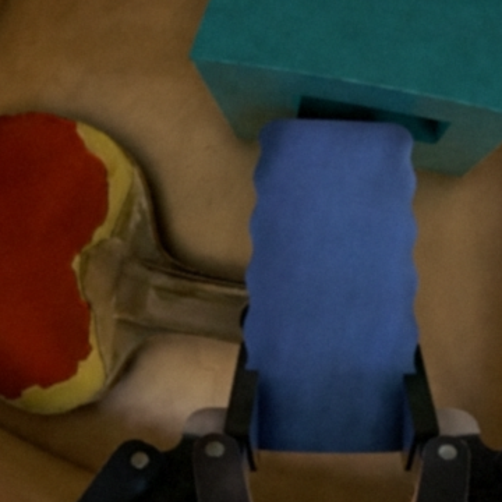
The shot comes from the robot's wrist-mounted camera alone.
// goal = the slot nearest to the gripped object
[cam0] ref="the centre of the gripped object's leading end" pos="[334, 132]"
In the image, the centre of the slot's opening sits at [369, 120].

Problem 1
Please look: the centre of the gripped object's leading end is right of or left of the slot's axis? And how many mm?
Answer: 11.3 mm left
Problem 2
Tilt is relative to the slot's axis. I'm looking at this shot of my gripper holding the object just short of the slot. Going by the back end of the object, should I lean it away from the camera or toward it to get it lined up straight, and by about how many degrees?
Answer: Away from the camera, 6°
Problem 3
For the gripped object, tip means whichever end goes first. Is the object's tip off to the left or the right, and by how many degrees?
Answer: The left, 8°
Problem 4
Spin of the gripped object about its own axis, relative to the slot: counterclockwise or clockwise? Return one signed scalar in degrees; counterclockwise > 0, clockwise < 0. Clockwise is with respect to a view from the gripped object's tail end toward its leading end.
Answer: 0
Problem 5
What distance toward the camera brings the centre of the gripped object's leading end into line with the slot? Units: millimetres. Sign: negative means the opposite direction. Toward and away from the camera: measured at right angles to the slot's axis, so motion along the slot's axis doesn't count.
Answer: 1.7
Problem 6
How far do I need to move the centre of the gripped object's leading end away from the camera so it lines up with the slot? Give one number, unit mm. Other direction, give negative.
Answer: -1.7
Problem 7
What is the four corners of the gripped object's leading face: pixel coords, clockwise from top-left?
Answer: [269, 116], [402, 121], [392, 147], [275, 143]
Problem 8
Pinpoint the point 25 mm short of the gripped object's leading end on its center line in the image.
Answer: [332, 199]
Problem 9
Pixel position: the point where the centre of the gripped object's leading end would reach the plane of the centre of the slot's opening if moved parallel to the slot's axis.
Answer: [337, 116]
